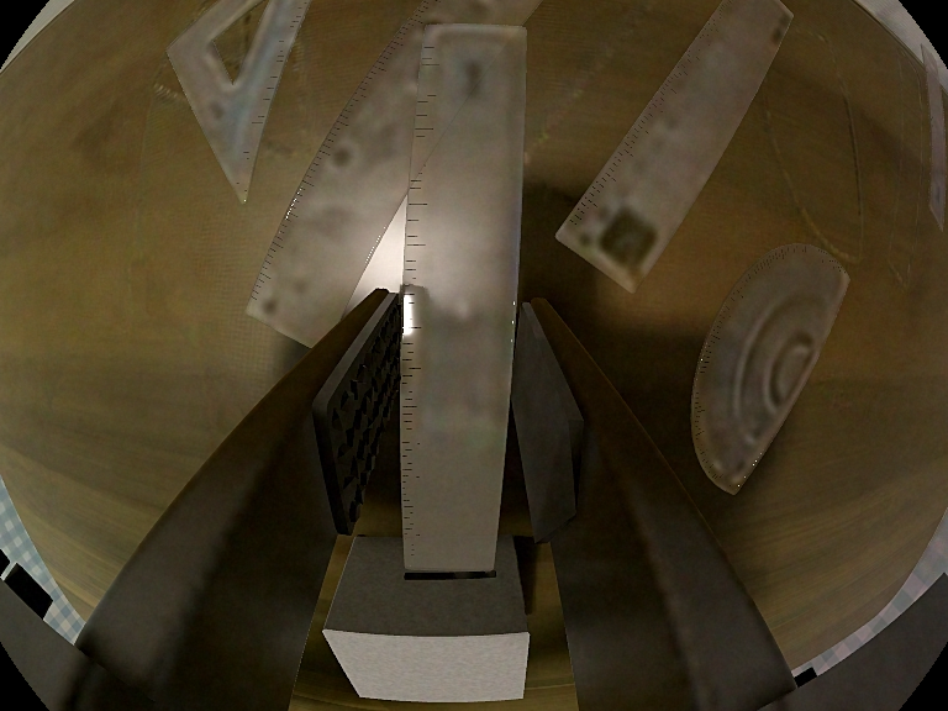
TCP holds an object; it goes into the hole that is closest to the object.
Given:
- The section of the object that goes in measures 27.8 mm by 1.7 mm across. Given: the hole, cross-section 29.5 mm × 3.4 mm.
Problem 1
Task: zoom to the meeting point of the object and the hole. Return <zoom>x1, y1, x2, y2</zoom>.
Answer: <zoom>200, 250, 650, 700</zoom>
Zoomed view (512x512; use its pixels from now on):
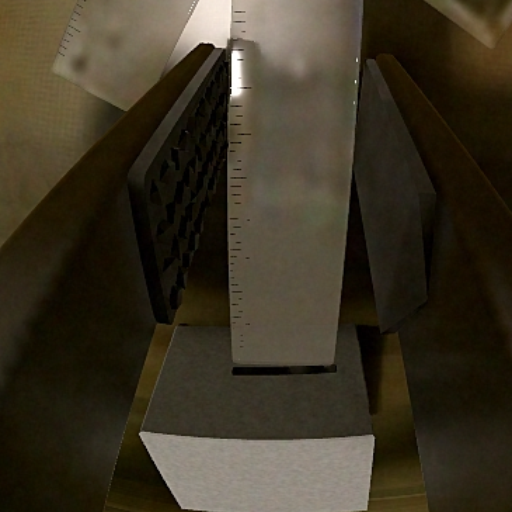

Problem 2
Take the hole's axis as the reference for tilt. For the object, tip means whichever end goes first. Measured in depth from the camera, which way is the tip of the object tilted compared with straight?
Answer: Toward the camera

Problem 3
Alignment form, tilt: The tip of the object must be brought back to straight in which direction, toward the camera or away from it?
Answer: The tip must be brought back 3.2° away from the camera.

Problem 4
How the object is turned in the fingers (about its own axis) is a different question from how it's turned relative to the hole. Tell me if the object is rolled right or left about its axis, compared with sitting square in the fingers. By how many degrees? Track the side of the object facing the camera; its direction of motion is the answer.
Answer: 0.4° right

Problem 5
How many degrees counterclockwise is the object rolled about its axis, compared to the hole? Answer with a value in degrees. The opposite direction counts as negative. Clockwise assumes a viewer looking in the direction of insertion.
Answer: 0.3

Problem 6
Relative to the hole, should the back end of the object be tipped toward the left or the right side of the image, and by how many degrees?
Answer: Toward the left side, 6.1 degrees

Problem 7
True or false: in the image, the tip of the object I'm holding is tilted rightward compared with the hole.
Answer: False
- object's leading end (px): x=282, y=364
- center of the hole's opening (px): x=283, y=370
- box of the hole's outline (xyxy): [231, 364, 337, 375]
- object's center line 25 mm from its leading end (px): x=284, y=292
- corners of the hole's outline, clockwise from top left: x=232, y=366, x=336, y=364, x=337, y=372, x=231, y=375
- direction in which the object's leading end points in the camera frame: [-0.05, 0.98, 0.18]
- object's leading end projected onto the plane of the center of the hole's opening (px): x=283, y=371
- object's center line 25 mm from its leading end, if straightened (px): x=274, y=296
